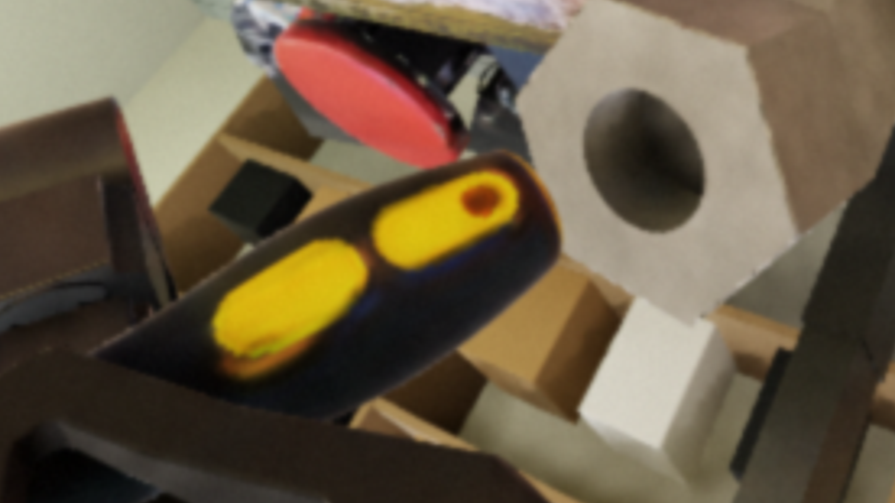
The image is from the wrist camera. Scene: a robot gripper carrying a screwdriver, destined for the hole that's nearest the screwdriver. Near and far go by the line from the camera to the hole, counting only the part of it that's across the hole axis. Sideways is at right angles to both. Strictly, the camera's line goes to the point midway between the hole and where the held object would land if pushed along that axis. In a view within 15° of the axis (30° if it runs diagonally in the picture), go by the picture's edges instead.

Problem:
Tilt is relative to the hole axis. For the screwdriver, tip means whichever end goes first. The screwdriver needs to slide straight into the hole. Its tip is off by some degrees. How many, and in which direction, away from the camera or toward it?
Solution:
16.8 degrees, toward the camera.
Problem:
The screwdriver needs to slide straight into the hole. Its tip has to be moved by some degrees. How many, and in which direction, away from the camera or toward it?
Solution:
16.8 degrees, away from the camera.
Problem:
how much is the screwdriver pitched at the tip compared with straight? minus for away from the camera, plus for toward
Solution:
+16.8°
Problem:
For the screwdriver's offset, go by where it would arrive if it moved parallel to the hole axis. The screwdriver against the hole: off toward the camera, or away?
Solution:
toward the camera
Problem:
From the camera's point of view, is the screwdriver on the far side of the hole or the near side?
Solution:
The near side
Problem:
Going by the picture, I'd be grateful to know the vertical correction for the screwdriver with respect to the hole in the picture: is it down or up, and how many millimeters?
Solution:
Down, 2 mm
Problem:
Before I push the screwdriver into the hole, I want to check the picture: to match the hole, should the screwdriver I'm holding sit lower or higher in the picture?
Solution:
lower
